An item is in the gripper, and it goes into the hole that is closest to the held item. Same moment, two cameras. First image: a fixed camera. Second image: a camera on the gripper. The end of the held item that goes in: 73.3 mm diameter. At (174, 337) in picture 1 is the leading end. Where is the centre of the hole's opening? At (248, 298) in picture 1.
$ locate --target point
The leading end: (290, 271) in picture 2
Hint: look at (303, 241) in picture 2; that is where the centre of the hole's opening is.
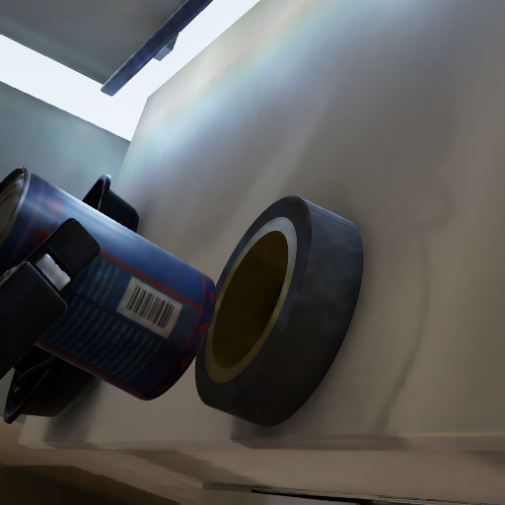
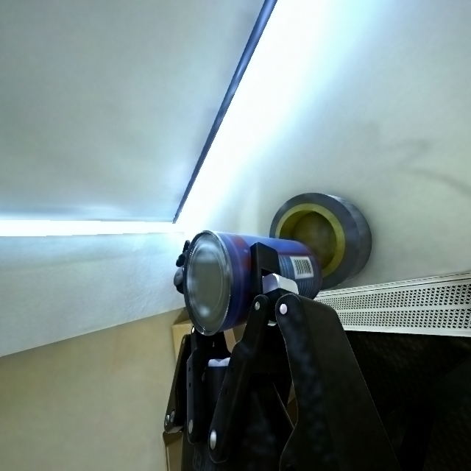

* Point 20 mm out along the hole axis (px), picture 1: (216, 284)
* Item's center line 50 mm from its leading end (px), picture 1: (94, 293)
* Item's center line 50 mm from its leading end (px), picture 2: (260, 274)
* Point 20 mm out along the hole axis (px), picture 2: (293, 242)
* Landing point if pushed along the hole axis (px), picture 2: (304, 268)
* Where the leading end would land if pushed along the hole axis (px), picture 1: (221, 356)

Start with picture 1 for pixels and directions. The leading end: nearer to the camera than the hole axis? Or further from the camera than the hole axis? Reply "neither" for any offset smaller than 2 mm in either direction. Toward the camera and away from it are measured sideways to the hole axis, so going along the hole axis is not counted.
Further

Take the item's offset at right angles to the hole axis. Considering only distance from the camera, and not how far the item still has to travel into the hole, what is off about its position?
It is too far from the camera

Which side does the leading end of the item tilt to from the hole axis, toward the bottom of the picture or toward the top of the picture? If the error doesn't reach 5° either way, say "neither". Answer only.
Down

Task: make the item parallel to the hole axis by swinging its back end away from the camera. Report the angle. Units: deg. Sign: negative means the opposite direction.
4.9

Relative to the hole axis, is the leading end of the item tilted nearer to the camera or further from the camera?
Further
